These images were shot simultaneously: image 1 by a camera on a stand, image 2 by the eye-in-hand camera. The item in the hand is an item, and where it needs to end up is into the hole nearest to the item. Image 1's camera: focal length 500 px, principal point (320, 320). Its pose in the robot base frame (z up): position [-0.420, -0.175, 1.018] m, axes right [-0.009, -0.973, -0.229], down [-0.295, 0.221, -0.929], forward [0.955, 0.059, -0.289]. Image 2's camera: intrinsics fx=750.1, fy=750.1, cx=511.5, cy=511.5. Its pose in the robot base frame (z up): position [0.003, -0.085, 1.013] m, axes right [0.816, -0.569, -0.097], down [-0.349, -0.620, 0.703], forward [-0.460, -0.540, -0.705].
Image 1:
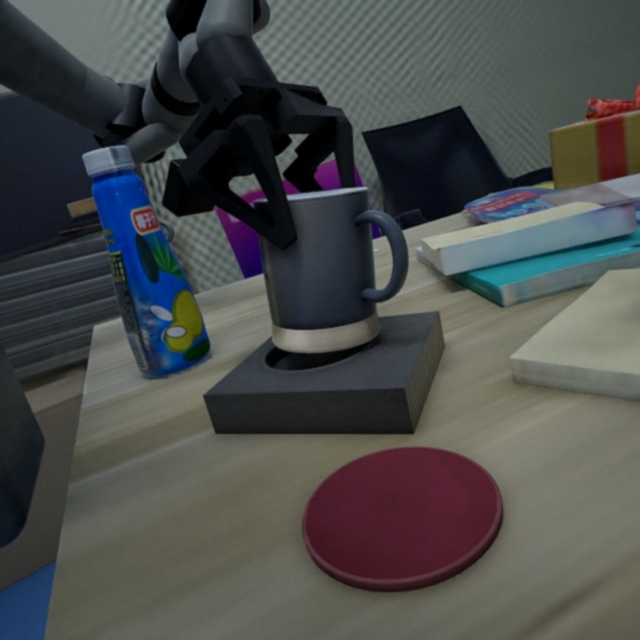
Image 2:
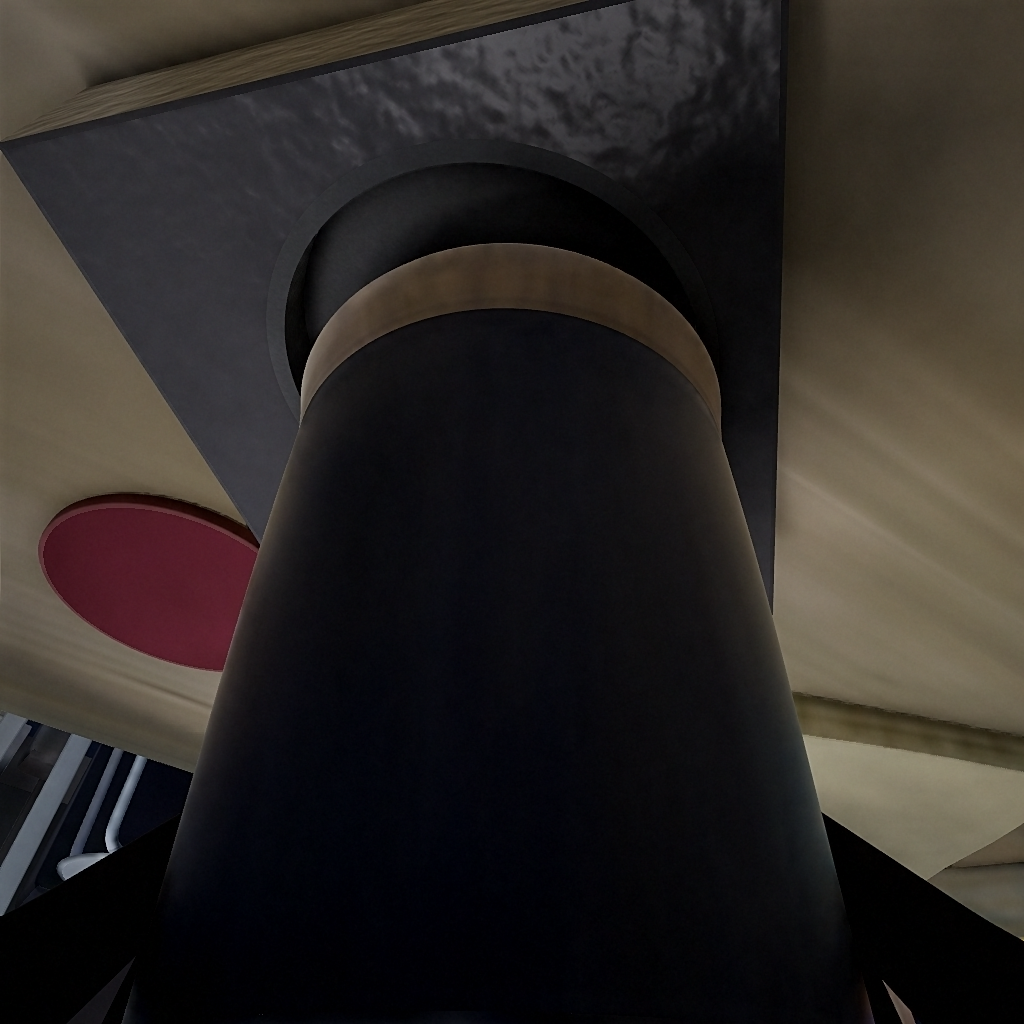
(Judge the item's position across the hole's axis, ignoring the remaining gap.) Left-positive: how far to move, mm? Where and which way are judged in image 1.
8.0 mm
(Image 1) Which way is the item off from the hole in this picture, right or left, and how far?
Right, 8.0 mm
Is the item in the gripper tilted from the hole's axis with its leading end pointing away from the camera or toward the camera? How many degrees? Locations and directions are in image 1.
toward, 1.0°
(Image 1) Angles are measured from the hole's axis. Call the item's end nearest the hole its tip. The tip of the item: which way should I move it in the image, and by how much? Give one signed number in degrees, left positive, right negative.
-6.3°
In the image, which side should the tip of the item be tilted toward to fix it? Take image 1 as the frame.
Right
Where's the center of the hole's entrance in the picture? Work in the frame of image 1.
(318, 346)
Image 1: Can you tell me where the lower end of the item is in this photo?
(326, 335)
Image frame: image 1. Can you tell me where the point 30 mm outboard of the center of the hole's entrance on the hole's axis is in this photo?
(309, 309)
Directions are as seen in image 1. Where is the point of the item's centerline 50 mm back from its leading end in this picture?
(318, 271)
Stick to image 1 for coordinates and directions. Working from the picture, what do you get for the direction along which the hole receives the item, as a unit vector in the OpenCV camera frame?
[0.23, 0.93, 0.29]
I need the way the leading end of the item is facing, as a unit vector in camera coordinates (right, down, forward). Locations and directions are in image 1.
[0.12, 0.95, 0.27]
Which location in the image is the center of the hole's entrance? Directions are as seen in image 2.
(489, 379)
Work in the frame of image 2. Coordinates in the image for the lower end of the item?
(511, 426)
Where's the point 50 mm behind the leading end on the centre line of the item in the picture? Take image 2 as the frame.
(506, 643)
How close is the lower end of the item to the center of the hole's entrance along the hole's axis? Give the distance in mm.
6.6 mm
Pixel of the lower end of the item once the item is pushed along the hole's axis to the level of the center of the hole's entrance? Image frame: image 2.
(514, 406)
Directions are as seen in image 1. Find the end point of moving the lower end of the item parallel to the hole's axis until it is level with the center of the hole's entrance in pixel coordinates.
(328, 343)
